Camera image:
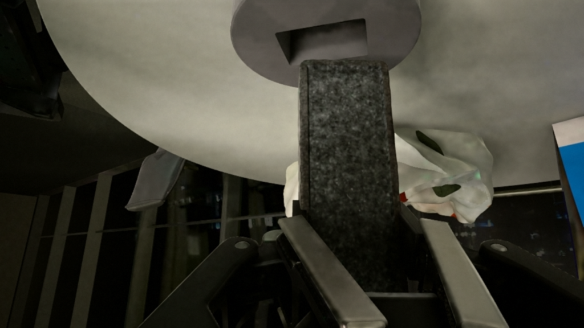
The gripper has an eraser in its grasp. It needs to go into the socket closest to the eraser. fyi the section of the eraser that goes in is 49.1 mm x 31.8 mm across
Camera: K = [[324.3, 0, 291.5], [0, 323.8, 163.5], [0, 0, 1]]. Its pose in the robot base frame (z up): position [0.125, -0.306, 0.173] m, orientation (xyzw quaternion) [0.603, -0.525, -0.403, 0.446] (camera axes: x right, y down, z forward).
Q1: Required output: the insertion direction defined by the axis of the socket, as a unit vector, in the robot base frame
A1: [0.00, 0.00, -1.00]
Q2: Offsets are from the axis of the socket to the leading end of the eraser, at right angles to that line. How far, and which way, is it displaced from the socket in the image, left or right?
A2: 9.3 mm right
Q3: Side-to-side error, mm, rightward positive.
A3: 9.3 mm
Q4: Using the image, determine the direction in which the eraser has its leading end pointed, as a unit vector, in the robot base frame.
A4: [0.00, 0.02, -1.00]
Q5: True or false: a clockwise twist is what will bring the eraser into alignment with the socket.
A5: False
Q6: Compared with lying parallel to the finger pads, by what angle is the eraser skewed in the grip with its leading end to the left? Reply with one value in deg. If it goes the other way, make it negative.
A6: 0
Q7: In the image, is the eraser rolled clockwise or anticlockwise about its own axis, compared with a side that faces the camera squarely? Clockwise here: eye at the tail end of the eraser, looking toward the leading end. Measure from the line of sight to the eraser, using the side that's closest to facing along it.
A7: Clockwise
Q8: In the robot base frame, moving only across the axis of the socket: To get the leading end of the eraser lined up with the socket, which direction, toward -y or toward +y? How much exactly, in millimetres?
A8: 9.3 mm +y
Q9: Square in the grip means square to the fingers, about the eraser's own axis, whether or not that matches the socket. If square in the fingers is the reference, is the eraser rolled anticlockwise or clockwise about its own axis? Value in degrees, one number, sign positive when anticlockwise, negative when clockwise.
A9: 0
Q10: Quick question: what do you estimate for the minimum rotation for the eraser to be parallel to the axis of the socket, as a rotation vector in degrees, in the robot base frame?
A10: [-1, 0, 0]
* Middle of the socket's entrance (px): (323, 44)
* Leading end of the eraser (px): (339, 74)
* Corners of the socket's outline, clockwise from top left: (273, 32), (365, 17), (368, 55), (289, 65)
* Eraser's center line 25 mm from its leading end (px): (341, 112)
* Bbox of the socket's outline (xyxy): [273, 17, 368, 65]
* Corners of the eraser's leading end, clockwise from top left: (302, 57), (385, 58), (371, 87), (300, 87)
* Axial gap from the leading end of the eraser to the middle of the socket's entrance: 20.2 mm
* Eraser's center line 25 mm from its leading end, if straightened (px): (340, 112)
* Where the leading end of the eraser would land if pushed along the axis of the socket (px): (338, 44)
